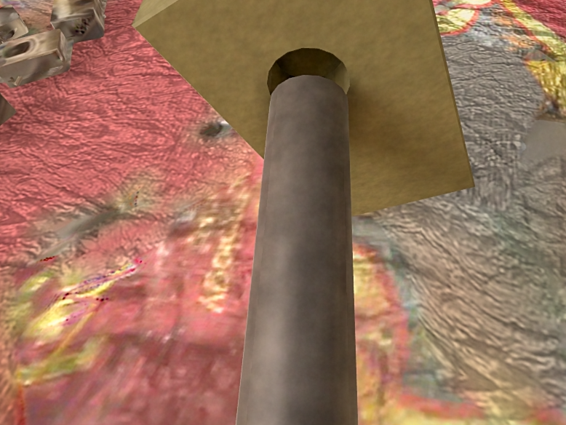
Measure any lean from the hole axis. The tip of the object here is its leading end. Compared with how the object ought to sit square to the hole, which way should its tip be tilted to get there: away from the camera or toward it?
Away from the camera
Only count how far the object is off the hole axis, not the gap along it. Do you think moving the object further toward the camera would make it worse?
No
